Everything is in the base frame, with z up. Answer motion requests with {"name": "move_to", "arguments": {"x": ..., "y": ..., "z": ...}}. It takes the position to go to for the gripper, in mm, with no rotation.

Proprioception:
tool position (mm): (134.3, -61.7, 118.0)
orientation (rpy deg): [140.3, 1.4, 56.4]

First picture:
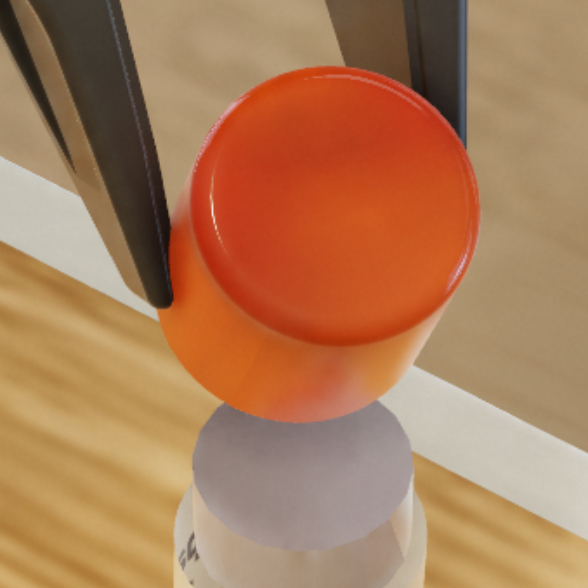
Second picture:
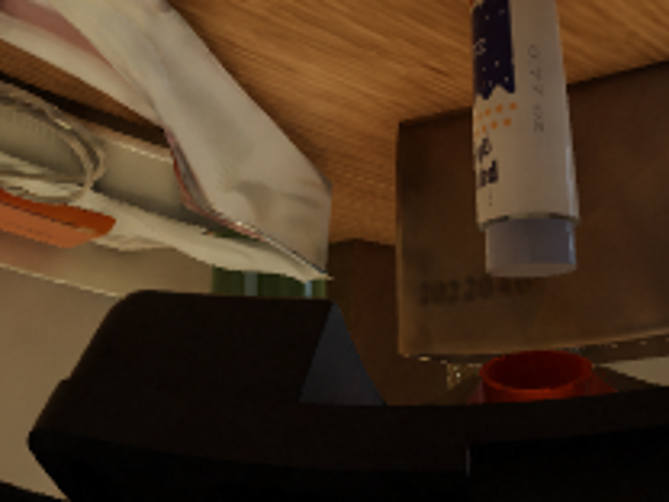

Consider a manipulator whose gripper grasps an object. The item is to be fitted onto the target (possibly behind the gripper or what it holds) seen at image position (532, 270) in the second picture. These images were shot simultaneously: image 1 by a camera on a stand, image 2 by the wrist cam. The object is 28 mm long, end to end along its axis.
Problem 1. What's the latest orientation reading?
[140.3, 1.4, 56.4]
